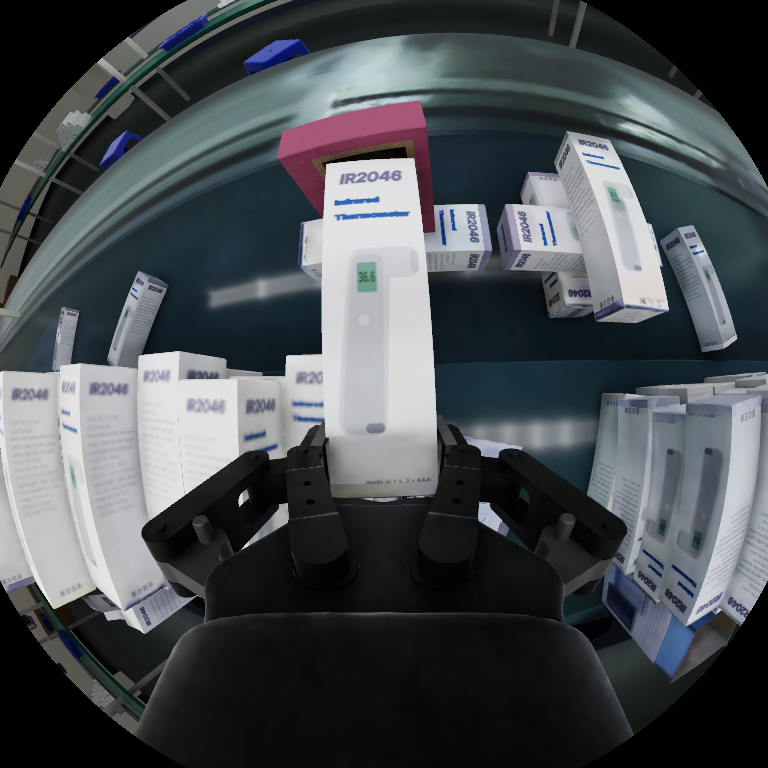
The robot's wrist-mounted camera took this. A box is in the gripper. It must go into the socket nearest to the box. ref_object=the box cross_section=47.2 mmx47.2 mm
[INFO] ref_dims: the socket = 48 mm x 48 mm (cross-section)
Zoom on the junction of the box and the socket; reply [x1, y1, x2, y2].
[140, 10, 580, 450]
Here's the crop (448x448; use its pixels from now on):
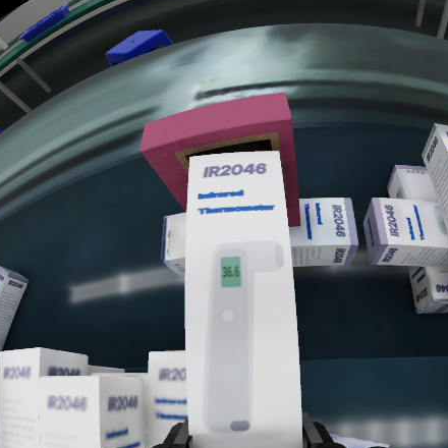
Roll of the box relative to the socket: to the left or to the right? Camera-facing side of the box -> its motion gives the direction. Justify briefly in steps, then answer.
Across its leading end, its midline runs from (197, 181) to (276, 176)
Matched to the socket, that would run from (198, 184) to (276, 172)
So it's rolled about 9° to the right
So: right
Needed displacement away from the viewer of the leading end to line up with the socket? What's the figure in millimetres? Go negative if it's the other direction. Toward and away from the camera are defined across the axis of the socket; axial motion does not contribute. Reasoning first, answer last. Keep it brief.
Leading end at (236, 177), socket at (235, 171)
Gap along the axis ≈ 6.9 mm
Pushed straight in, it lands at (236, 169)
Its miss has a component of 2.0 px toward the viewer
Scale that way ≈ 1.02 px/mm
Offset = 2.0 / 1.02 = 2.0 mm
So: 2.0
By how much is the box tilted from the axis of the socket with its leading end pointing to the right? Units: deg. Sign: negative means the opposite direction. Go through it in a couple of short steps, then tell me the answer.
Leading end at (236, 177)
50 mm back along its center line: (239, 248)
If it were straight, that would be at (240, 247)
The difference has a component of 1.4 px to the left
At about 1.89 px/mm, that's 1.4 / 1.89 = 0.7 mm
Its tail end leans asin(0.7 / 50) = 1° that way, so its leading end points to the right
So: 1
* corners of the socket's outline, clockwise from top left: (184, 155), (269, 139), (279, 188), (209, 199)
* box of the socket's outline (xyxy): [184, 139, 279, 199]
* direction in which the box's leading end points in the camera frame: [-0.04, -1.00, 0.03]
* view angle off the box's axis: 50°
